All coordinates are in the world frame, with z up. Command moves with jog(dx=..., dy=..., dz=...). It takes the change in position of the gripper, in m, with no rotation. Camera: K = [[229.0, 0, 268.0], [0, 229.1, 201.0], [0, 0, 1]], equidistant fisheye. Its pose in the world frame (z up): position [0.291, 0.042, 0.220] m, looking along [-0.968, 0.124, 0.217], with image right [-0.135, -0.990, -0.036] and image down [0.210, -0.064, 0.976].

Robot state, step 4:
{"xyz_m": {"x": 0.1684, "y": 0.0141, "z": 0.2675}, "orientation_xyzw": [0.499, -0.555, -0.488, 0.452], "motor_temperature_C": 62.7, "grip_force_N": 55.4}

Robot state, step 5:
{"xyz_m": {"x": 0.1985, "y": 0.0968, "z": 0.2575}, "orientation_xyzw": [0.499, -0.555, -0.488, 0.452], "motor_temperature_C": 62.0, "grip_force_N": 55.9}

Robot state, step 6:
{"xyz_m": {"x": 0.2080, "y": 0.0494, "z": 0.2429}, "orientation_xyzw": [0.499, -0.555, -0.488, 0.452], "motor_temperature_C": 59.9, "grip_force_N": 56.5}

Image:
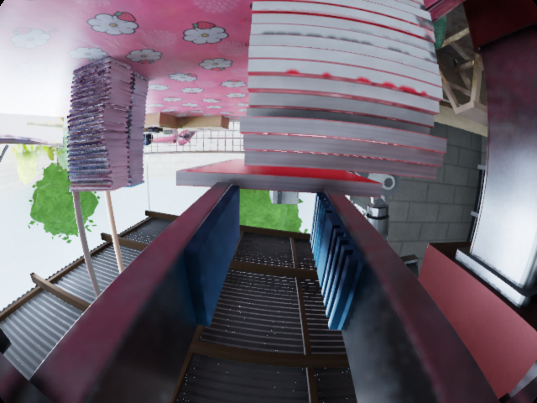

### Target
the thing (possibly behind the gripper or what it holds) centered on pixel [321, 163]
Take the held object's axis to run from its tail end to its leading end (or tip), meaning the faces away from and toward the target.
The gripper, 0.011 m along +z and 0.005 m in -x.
jog(dx=-0.0050, dy=0.0000, dz=0.0110)

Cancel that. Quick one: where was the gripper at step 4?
{"x": 0.1684, "y": 0.0141, "z": 0.2675}
